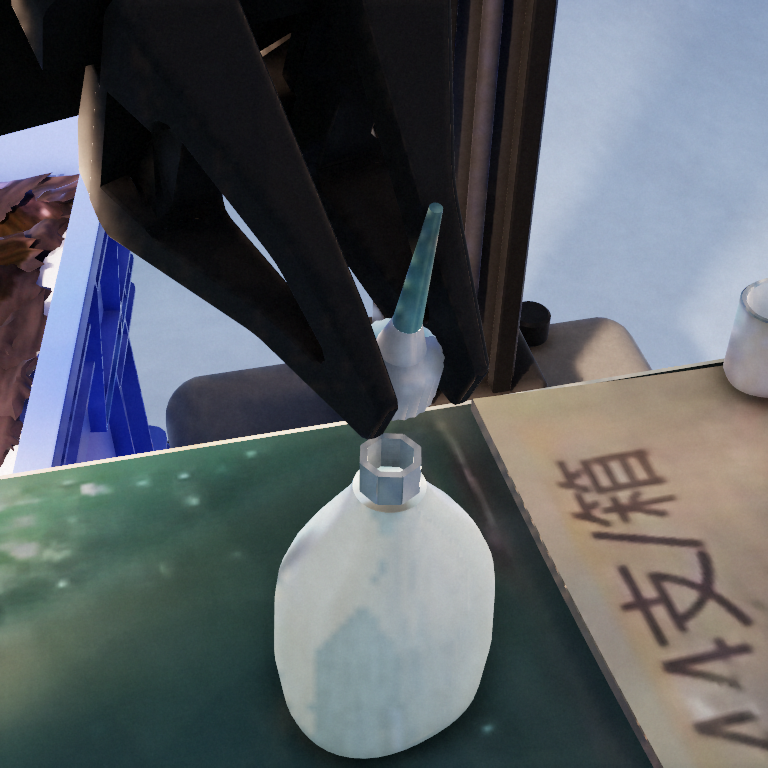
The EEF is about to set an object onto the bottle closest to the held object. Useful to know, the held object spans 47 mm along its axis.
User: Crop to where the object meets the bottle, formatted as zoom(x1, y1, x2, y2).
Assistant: zoom(160, 180, 540, 560)
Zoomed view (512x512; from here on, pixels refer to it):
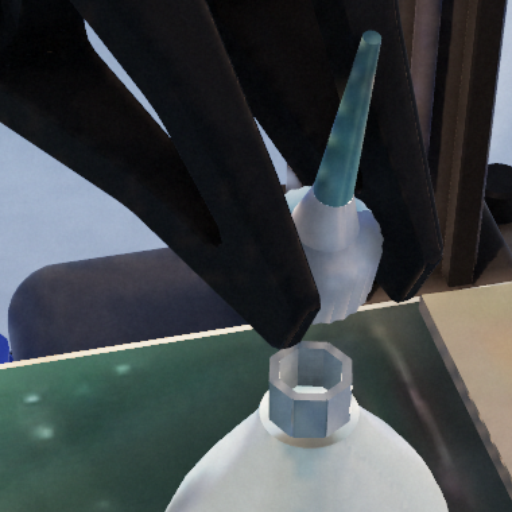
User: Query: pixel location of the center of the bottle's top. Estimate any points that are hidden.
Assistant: (310, 370)
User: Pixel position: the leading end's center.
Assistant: (311, 275)
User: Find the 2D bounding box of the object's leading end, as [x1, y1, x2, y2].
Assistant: [251, 227, 371, 325]
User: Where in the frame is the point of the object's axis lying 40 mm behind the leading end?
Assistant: (362, 77)
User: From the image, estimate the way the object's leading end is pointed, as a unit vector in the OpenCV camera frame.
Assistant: [-0.14, 0.58, 0.80]
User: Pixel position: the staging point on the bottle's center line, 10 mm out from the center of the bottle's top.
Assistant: (312, 318)
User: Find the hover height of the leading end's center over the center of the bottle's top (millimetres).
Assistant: 16.3 mm
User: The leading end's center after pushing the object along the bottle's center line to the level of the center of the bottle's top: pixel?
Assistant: (308, 361)
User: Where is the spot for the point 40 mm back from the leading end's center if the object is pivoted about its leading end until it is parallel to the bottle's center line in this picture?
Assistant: (320, 28)
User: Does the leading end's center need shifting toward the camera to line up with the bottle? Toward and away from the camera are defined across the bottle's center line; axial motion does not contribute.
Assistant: Yes
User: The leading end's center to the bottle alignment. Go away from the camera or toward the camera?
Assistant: Toward
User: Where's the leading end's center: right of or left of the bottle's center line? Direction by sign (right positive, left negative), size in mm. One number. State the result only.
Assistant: -0.3
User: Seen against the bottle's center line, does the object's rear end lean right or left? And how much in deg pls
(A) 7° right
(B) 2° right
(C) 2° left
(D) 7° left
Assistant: A
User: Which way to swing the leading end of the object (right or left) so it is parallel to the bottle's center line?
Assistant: Right
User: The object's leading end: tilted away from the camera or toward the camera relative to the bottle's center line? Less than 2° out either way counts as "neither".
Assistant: Away
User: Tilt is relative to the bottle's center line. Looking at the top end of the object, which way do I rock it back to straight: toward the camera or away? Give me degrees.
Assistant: Away from the camera, 12°
